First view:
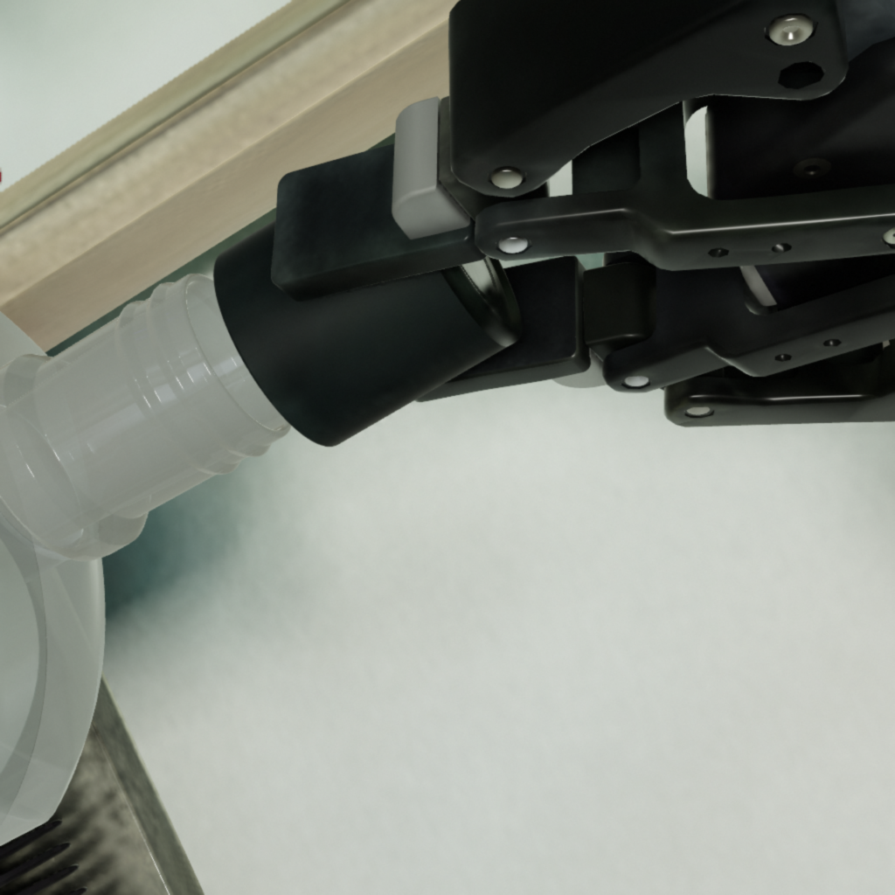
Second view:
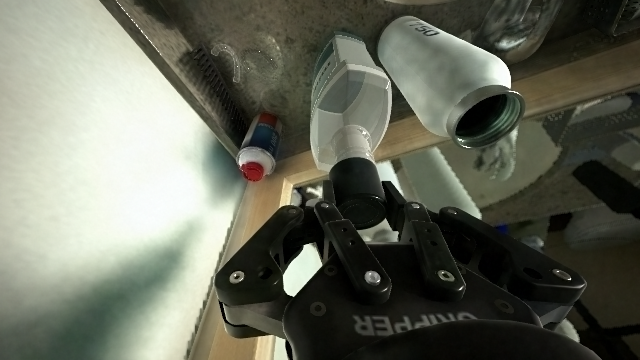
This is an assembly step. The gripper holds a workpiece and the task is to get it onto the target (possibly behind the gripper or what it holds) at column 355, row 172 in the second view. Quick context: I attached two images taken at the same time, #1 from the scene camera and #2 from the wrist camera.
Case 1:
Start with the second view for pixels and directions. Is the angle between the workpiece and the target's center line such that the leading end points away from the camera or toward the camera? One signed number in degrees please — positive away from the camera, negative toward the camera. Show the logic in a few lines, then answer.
Leading end at (352, 176)
30 mm back along its center line: (357, 203)
If it were straight, that would be at (357, 203)
The difference has a component of 0.1 px toward the camera
At about 0.84 px/mm, that's 0.1 / 0.84 = 0.1 mm
Its back end leans asin(0.1 / 30) = 0° that way
So: 0
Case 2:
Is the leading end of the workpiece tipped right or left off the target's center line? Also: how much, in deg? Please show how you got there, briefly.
Leading end at (352, 176)
30 mm back along its center line: (357, 203)
If it were straight, that would be at (357, 203)
The difference has a component of 0.3 px right
At about 1.36 px/mm, that's 0.3 / 1.36 = 0.2 mm
Its back end leans asin(0.2 / 30) = 0° that way
So: 0 degrees
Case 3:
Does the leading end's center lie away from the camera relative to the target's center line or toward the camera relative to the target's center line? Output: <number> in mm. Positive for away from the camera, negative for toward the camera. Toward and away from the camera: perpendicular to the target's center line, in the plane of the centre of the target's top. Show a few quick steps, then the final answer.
The second view: leading end at (352, 176), target at (355, 172)
The first view: leading end at (279, 349), target at (240, 353)
Let g be the gap along the axis, d the offset away from the second view's camera, and s the offset to the right in the second view
s ≈ -2.9 mm
In the second view it looks 2.8 mm out along the axis: 0.68 g + 0.73 d + 0.01 s = 2.8
In the first view it looks 3.0 mm across the axis (down is positive): -0.92 d - 0.4 s = 3.0
Solving: g = 6.3 mm, d = -2.0 mm
So: -2.0
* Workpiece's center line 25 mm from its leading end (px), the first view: (393, 283)
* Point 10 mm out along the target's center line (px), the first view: (285, 327)
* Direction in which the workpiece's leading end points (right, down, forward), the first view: [-0.85, 0.46, 0.26]
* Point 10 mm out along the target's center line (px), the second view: (357, 180)
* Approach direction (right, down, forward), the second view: [-0.01, -0.70, 0.71]
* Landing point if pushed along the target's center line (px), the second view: (351, 171)
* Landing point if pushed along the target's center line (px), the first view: (251, 366)
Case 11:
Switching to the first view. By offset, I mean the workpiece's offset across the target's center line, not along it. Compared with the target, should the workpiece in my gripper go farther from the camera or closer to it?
It should go closer to the camera.
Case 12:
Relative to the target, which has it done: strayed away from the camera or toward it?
away
